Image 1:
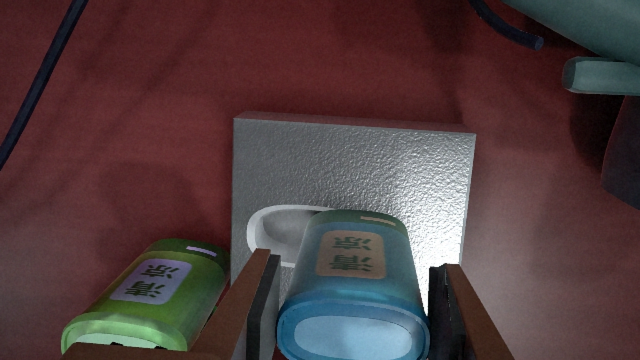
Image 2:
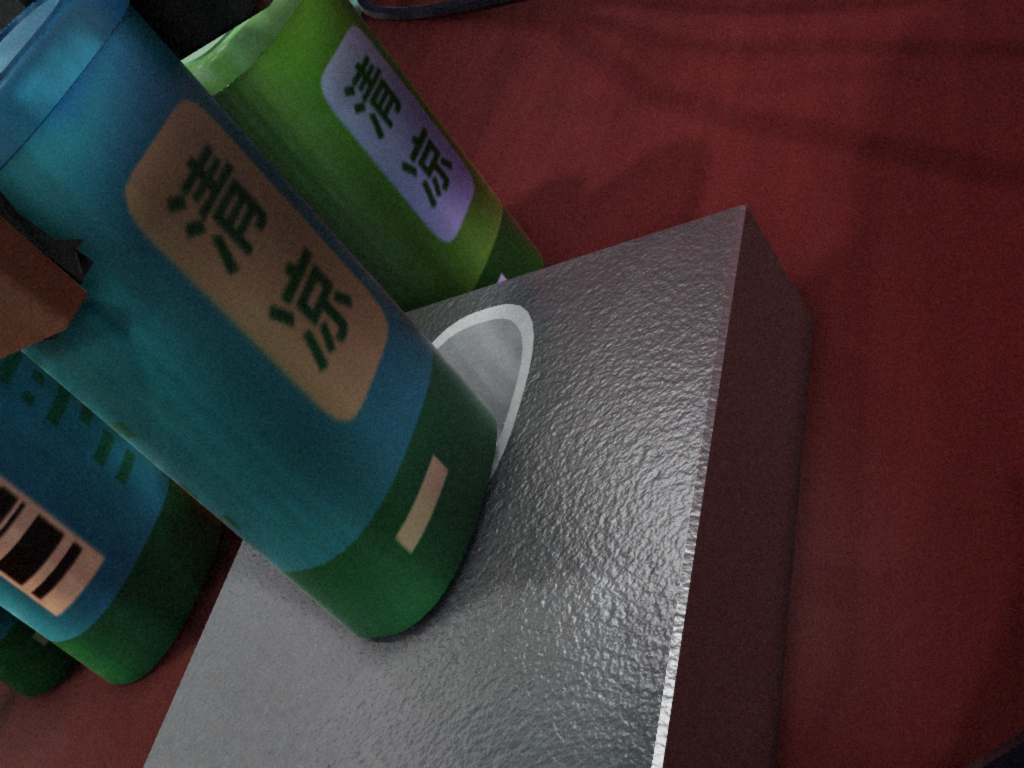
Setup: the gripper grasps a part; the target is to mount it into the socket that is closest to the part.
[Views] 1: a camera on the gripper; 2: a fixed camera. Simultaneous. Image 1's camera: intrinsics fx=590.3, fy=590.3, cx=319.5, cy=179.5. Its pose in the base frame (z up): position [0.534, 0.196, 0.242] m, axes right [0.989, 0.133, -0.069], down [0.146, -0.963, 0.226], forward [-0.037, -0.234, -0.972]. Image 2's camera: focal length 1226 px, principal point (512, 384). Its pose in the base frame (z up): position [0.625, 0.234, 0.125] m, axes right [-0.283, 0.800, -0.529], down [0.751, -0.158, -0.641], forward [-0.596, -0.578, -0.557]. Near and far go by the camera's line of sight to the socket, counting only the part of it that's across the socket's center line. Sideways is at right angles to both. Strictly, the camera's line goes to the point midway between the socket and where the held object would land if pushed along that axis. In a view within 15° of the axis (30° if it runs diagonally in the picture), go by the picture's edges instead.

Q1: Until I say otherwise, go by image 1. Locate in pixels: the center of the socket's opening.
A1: (306, 237)
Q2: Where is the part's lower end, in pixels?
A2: (356, 236)
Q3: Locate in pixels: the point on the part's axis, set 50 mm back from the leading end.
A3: (354, 292)
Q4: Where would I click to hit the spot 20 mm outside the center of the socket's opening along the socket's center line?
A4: (301, 255)
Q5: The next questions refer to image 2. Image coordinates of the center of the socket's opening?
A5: (449, 418)
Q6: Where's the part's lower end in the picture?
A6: (422, 513)
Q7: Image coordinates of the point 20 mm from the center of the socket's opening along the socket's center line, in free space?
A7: (369, 328)
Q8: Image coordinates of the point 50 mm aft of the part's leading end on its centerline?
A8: (165, 259)
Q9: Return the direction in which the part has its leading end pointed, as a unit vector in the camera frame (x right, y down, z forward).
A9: [0.55, 0.64, 0.54]
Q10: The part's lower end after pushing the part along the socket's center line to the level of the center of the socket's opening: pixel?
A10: (429, 520)
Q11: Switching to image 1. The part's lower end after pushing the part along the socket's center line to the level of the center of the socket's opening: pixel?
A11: (356, 234)
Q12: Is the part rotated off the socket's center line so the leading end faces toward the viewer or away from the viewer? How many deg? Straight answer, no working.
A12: toward, 1 degree
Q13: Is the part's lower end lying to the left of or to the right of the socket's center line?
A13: right
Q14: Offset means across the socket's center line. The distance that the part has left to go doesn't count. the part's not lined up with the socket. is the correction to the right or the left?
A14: to the left
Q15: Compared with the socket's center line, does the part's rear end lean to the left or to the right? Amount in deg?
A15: 0 degrees
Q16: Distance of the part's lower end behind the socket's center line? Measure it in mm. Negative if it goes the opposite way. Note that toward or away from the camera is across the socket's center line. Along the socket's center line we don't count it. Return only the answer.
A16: -4.4
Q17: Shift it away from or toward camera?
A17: Away
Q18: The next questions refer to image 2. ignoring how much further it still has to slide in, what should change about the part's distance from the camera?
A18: make it farther
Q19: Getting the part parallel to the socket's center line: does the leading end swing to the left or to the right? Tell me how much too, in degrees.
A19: left, 1 degree
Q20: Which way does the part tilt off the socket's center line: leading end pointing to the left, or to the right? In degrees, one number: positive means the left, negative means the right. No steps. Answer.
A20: -1
